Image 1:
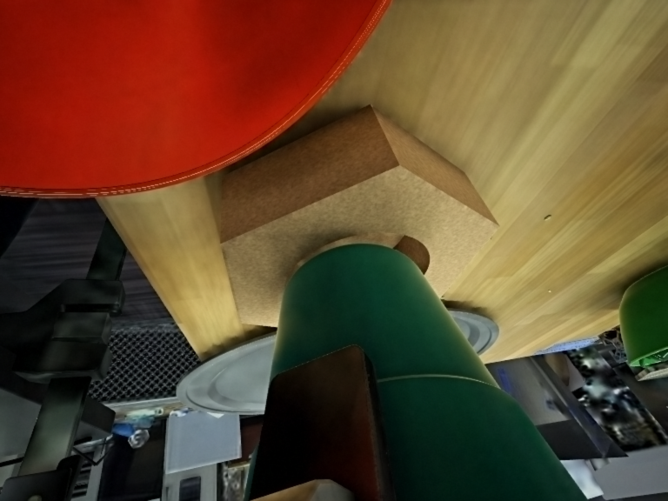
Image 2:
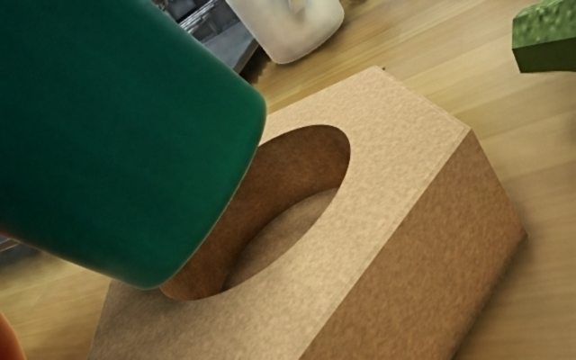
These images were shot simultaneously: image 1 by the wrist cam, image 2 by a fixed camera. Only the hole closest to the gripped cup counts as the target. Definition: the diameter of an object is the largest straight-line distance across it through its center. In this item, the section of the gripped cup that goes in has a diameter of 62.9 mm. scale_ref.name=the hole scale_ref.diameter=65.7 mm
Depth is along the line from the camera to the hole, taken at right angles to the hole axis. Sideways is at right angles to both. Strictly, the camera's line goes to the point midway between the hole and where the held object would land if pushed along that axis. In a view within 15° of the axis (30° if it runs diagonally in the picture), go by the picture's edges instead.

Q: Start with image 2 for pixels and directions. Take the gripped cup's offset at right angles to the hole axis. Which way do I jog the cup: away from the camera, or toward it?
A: away
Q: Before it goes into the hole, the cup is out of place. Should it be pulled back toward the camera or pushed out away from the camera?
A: Pushed out
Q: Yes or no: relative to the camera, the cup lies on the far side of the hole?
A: No
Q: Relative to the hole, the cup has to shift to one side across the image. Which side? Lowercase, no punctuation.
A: right
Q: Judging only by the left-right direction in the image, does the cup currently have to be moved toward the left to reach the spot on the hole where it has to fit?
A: No
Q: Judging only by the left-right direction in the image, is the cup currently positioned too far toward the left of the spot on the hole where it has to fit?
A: Yes
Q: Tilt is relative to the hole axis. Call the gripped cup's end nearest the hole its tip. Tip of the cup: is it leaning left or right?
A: Right.
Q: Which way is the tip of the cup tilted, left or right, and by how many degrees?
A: Right, 17 degrees
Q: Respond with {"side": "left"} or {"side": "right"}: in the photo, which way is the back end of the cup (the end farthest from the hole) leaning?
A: {"side": "left"}
